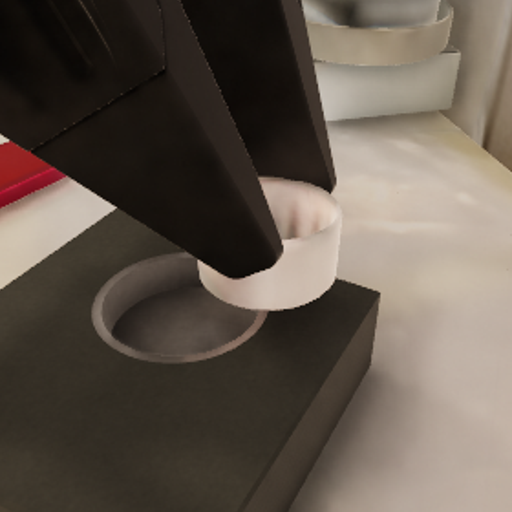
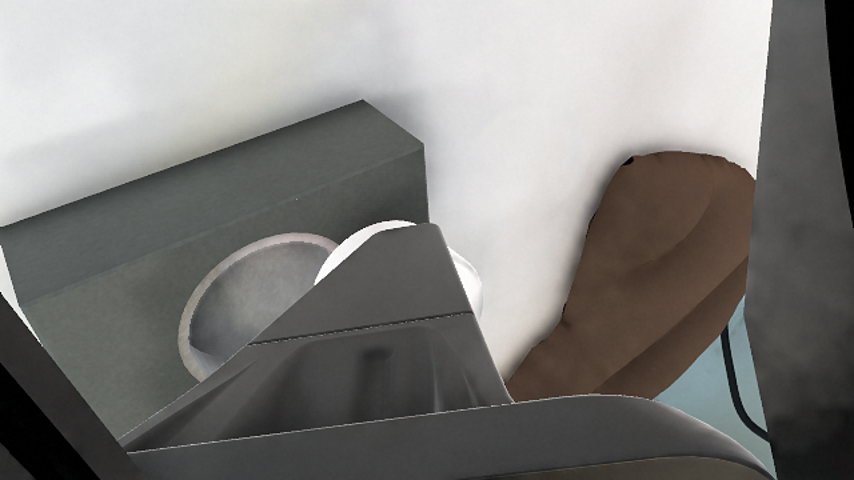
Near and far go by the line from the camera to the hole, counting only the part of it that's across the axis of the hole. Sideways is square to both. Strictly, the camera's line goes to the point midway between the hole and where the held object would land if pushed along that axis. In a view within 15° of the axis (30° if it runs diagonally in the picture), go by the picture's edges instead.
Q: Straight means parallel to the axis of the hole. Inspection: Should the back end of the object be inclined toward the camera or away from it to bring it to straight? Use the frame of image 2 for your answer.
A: The back end should be inclined 5.2° away from the camera.
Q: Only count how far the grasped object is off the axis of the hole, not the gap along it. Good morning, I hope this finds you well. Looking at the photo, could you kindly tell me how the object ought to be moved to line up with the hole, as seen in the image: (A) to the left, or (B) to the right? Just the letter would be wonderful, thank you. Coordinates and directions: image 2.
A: A
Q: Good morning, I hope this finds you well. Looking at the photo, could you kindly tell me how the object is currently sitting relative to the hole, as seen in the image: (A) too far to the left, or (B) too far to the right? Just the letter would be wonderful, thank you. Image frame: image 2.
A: B
